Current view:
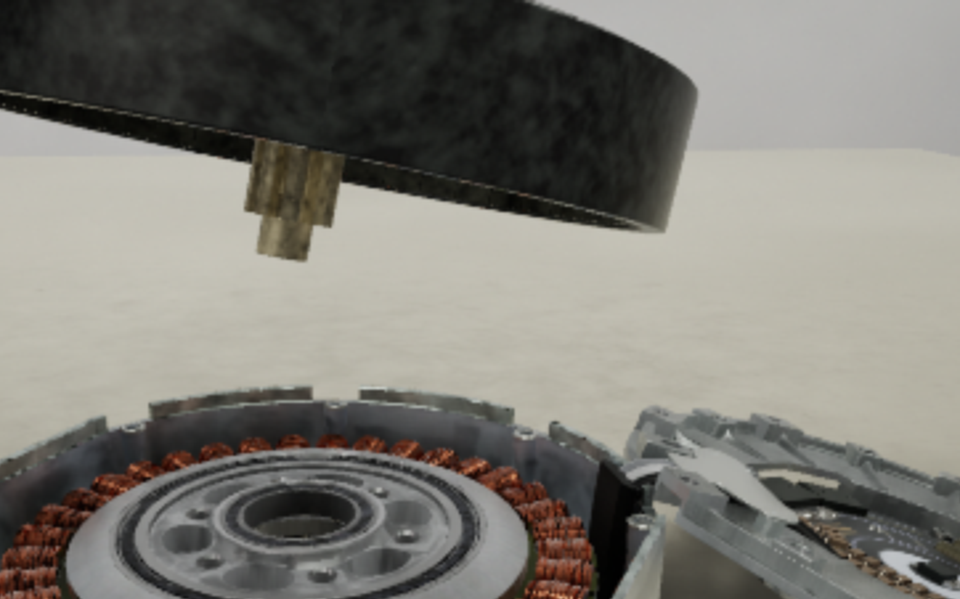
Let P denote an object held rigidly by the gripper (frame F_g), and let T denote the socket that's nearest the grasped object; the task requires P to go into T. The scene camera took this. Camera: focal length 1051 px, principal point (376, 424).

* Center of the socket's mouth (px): (299, 512)
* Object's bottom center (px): (281, 257)
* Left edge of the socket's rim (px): (242, 515)
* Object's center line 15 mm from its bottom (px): (303, 129)
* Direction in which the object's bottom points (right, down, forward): [-0.19, 0.96, 0.19]
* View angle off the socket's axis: 65°
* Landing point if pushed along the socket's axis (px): (292, 523)

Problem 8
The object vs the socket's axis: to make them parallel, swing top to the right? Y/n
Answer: No

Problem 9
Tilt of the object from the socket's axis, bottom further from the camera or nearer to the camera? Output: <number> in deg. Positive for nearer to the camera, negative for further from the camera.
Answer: 8

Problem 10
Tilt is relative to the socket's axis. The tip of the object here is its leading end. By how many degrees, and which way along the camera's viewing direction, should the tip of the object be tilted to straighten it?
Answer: 8° away from the camera

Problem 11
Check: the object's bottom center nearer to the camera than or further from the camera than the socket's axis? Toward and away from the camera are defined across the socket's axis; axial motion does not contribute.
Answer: Nearer

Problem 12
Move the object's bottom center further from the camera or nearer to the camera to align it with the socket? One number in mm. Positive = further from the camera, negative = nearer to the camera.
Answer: 3.3
